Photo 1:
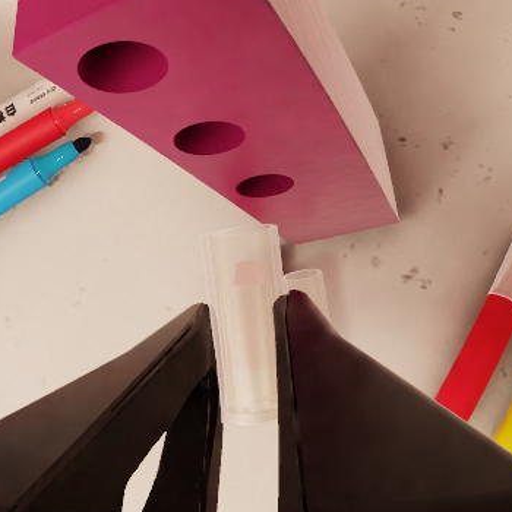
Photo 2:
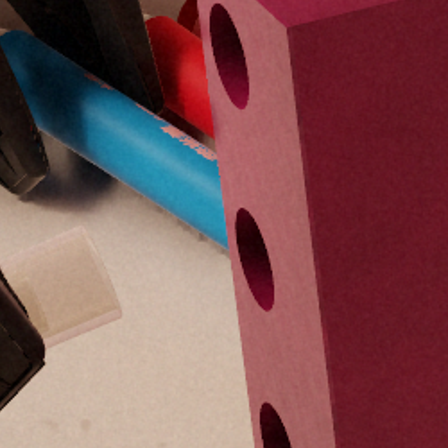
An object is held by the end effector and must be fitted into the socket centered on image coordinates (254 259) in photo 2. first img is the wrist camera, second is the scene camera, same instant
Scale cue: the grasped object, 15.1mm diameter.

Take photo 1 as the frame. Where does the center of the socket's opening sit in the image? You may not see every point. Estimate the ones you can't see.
(209, 139)
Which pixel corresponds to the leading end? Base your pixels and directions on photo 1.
(238, 230)
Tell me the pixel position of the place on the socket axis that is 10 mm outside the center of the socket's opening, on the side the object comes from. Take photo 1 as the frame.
(213, 178)
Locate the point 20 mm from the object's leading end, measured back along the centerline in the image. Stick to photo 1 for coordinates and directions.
(250, 334)
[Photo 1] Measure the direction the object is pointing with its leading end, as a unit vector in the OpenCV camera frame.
[-0.11, -0.99, 0.05]
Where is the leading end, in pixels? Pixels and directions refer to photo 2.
(102, 271)
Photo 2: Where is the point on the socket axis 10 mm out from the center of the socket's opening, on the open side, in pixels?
(193, 275)
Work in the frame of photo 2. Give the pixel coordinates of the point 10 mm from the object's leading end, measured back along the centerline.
(40, 297)
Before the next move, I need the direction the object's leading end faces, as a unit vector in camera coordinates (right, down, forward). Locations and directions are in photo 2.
[0.90, -0.39, 0.20]
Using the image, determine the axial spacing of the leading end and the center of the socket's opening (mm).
26.3
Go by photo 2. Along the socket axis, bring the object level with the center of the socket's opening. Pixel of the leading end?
(266, 227)
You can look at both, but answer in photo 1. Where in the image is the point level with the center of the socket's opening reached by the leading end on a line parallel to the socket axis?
(224, 112)
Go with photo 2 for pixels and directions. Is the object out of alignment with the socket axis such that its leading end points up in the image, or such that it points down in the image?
Up
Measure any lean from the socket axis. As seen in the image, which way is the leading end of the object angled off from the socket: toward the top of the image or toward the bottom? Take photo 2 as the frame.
top
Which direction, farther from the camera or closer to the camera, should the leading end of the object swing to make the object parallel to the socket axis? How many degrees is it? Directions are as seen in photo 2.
8.5° farther
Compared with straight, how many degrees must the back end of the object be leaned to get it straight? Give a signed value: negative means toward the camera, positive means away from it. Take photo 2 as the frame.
-8.5°
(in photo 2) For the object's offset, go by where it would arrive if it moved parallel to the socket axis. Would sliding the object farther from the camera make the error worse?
No
